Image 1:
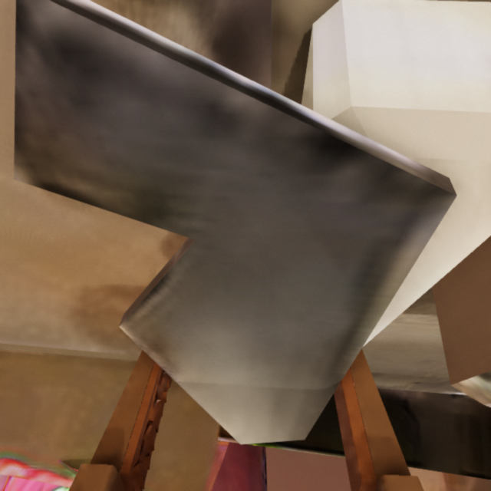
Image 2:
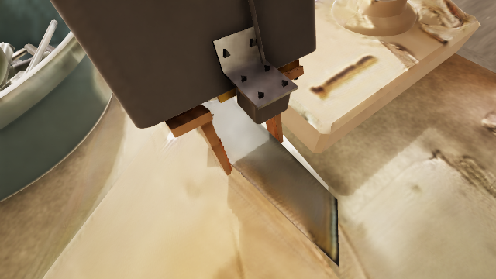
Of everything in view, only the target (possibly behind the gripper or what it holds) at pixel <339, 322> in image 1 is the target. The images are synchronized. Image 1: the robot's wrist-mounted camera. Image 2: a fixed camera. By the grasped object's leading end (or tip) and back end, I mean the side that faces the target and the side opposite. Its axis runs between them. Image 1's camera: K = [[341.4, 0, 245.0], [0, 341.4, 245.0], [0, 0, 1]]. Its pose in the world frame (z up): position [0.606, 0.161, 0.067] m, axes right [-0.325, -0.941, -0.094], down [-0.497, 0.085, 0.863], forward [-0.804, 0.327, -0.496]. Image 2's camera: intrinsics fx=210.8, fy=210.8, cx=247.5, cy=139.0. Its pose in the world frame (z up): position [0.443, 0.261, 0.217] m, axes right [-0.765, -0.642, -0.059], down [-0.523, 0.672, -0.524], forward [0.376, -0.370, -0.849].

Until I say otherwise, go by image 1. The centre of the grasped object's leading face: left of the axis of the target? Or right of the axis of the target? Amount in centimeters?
left, 2.78 cm

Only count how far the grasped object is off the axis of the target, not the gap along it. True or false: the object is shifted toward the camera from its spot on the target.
False

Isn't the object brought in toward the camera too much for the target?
No

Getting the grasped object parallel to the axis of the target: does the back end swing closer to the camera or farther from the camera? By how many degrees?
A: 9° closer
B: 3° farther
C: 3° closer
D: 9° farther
D

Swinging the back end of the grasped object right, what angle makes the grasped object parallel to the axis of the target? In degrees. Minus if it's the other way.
-1
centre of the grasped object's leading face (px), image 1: (243, 379)
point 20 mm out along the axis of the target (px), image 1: (342, 396)
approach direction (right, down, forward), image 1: [0.09, -0.86, 0.50]
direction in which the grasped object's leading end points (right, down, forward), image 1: [0.09, -0.78, 0.62]
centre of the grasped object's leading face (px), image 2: (253, 156)
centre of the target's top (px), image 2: (269, 141)
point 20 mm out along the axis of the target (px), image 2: (270, 129)
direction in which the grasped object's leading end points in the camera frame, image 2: [0.13, 0.63, 0.77]
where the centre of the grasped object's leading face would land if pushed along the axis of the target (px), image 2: (254, 164)
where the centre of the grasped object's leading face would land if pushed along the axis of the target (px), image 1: (248, 326)
